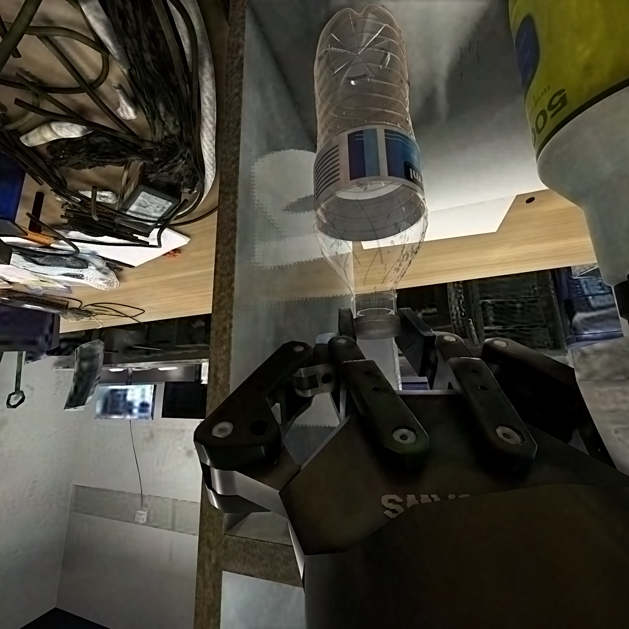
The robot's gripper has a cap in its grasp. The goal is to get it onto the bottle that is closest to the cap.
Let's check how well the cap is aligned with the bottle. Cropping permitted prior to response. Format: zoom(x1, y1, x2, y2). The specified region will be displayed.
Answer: zoom(310, 270, 410, 370)
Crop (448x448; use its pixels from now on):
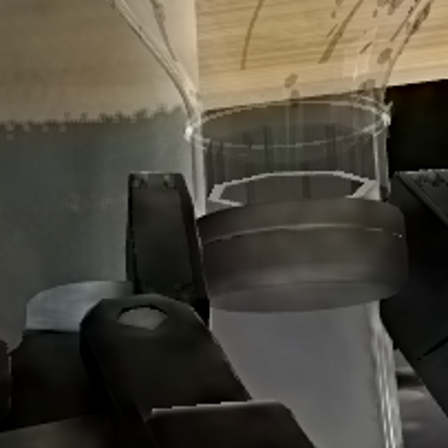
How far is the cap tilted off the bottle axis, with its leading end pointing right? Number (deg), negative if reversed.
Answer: -1
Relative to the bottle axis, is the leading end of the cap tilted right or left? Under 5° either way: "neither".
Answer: neither
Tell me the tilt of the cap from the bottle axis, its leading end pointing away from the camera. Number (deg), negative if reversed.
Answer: 1
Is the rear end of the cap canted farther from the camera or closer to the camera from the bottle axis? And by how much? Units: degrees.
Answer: 1° closer
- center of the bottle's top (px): x=290, y=191
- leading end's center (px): x=292, y=221
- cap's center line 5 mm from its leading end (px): x=296, y=261
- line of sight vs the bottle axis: 77°
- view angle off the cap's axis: 78°
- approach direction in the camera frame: [-0.02, -0.97, 0.22]
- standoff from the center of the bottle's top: 4.3 mm
